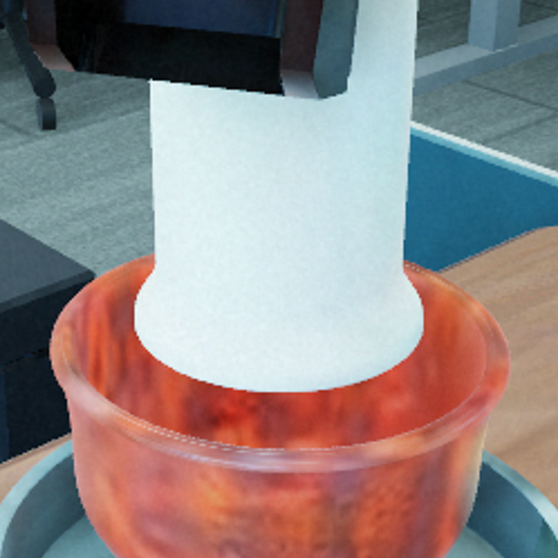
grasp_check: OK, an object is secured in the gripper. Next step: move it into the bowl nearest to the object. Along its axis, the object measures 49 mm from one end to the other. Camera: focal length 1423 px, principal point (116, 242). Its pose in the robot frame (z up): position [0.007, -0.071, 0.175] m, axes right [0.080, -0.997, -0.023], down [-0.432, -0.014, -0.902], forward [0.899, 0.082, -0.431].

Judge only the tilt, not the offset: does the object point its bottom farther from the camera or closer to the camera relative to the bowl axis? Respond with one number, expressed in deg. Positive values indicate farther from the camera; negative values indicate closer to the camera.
0
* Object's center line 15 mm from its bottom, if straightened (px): (281, 185)
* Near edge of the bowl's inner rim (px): (273, 446)

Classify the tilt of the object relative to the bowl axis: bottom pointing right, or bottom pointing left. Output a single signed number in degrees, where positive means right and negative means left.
1

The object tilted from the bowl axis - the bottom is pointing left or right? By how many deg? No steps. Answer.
1 degree right
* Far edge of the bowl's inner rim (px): (279, 242)

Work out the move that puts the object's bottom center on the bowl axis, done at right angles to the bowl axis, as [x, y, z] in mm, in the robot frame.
[0.8, 0.0, 0.0]

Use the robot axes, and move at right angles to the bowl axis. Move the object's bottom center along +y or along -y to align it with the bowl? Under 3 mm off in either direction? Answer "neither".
neither

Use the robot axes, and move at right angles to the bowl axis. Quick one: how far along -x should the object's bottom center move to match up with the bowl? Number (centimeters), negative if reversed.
-0.08
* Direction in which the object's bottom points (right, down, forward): [0.04, 0.91, 0.42]
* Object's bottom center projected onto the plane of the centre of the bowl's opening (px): (276, 335)

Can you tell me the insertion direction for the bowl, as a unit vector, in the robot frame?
[0.00, 0.00, -1.00]
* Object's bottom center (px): (277, 319)

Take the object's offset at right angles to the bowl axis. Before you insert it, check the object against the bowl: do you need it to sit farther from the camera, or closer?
Farther

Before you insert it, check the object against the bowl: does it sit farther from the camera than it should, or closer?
Closer
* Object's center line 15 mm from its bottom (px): (278, 185)

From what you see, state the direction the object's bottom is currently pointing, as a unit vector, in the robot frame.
[-0.01, -0.02, -1.00]
